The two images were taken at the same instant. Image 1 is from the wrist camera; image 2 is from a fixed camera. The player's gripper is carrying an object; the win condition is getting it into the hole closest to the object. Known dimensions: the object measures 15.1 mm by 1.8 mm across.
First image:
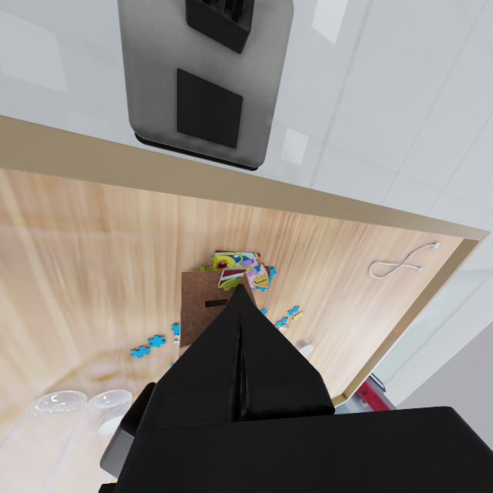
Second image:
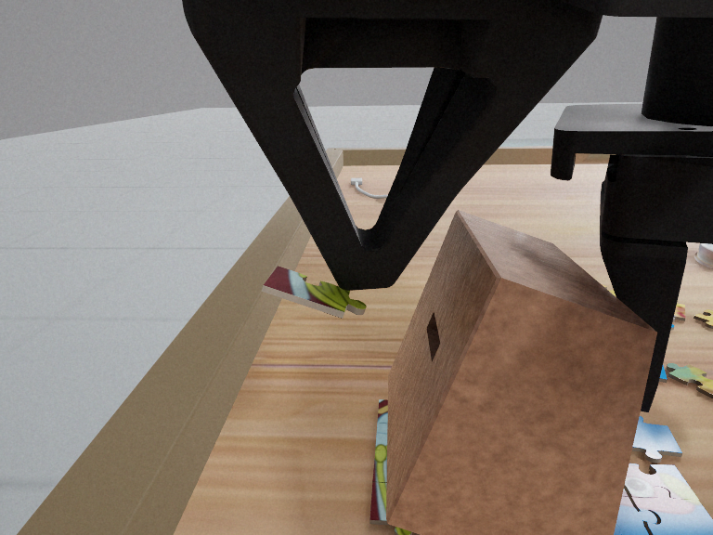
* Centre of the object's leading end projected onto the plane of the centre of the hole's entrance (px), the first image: [222, 300]
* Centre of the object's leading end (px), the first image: [226, 289]
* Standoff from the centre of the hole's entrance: 17.1 mm
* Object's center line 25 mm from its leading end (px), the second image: [270, 277]
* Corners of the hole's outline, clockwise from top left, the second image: [433, 311], [440, 343], [431, 362], [426, 328]
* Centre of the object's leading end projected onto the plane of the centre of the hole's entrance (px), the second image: [429, 332]
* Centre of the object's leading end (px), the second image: [365, 309]
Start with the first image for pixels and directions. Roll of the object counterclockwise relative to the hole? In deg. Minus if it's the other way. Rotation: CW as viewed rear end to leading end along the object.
0
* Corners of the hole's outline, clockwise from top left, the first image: [204, 301], [227, 298], [228, 304], [205, 307]
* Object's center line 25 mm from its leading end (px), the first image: [235, 268]
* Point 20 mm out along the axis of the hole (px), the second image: [354, 308]
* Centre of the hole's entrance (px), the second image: [432, 335]
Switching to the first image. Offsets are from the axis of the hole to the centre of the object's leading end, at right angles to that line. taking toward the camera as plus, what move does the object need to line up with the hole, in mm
+3.4 mm
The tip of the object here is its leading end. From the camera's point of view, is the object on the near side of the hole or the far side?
The far side.
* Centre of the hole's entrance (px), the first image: [216, 303]
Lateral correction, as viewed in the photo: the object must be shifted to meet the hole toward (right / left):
Left
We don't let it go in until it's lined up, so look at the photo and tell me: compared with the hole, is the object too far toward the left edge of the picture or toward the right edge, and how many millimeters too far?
Toward the right edge, 3.2 mm
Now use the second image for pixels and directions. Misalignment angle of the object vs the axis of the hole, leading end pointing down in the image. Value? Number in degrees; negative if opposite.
0
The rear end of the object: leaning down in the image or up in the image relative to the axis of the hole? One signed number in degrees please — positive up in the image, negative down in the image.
0
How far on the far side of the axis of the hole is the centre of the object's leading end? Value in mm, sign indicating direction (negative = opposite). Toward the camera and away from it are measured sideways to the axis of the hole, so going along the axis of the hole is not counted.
4.7
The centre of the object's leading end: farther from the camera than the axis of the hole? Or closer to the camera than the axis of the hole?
Farther
